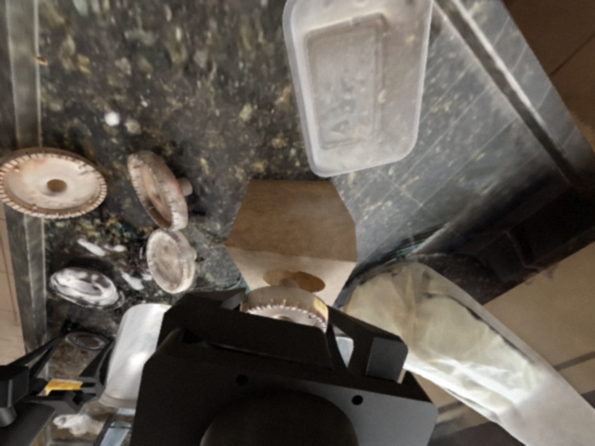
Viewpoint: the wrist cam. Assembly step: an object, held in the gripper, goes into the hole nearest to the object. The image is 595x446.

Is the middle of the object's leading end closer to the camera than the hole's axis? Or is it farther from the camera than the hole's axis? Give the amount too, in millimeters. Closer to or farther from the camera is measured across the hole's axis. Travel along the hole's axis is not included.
Hard to tell from this view: somewhere between 18.0 mm closer and 5.0 mm closer. A closer look or another angle would help.
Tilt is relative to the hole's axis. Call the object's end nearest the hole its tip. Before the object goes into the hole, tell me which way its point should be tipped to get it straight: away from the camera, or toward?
Toward
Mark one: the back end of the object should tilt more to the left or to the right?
left
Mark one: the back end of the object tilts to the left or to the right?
right
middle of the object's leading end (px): [287, 284]
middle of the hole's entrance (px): [293, 282]
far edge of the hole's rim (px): [291, 292]
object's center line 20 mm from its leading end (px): [285, 305]
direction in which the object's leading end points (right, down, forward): [0.07, -0.63, 0.77]
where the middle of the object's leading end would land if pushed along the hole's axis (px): [288, 278]
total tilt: 15 degrees
